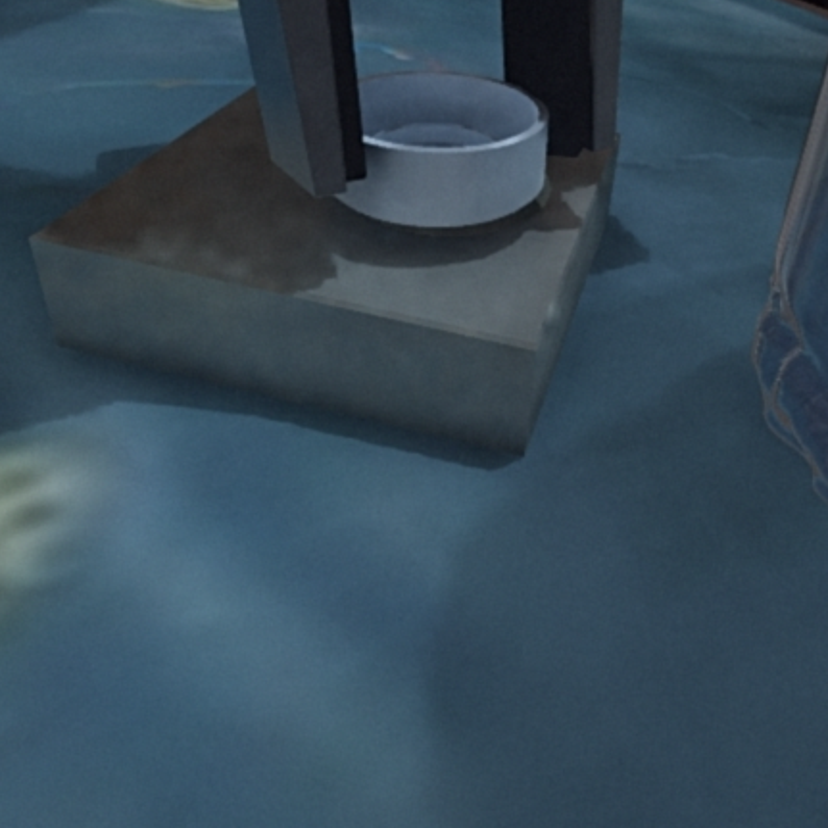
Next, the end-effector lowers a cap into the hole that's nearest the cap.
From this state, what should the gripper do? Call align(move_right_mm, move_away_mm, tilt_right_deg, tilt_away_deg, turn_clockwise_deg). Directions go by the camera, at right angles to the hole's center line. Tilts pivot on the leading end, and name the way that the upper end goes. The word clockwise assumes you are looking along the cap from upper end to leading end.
align(1.6, 8.0, 1, -3, 0)
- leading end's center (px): (436, 178)
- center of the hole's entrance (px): (446, 179)
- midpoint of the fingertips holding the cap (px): (445, 147)
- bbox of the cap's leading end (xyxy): [324, 136, 542, 229]
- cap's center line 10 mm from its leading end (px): (436, 119)
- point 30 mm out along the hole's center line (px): (452, 6)
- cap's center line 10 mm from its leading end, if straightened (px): (438, 121)
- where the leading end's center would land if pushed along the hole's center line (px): (435, 202)
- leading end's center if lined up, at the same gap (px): (446, 155)
